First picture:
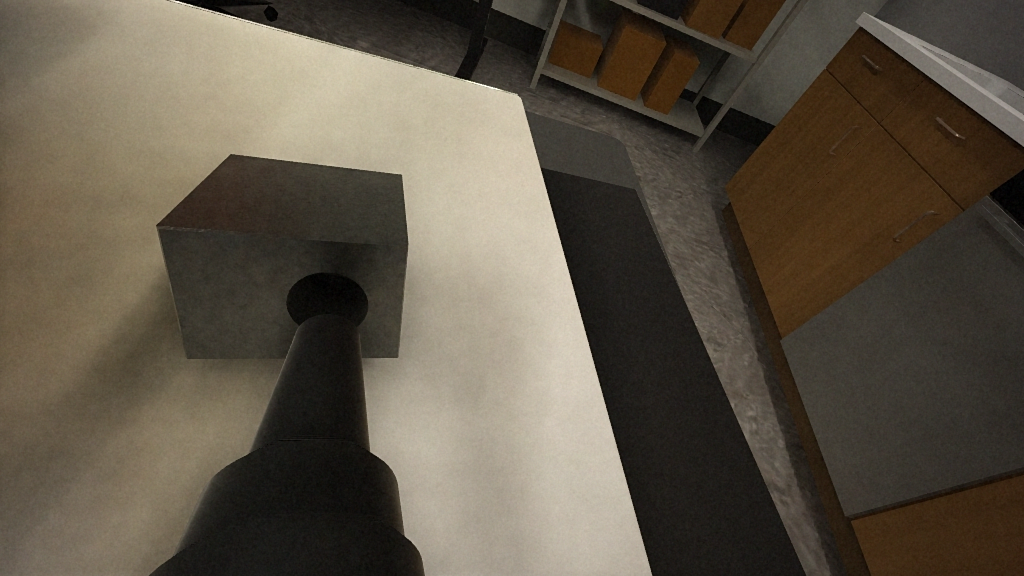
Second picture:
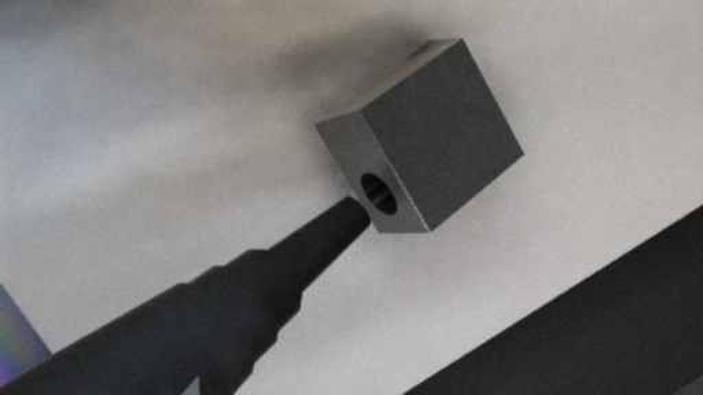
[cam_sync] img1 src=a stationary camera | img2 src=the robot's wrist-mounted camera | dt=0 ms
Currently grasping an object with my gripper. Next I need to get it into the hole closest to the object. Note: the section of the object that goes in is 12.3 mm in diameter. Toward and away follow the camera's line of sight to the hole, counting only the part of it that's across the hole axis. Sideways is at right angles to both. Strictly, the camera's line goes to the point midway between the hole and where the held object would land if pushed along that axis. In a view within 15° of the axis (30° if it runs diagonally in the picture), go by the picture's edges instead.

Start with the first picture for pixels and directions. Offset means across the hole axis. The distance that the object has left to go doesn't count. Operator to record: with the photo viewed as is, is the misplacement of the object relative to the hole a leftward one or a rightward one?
Rightward
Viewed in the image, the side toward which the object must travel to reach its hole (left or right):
Left
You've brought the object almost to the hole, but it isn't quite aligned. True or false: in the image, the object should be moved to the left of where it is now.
True
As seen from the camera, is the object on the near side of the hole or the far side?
far
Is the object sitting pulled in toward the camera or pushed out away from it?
Pushed out away from the camera, 1.5 mm.
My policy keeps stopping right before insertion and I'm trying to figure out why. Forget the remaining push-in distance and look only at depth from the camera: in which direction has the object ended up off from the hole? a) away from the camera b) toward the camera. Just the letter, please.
a
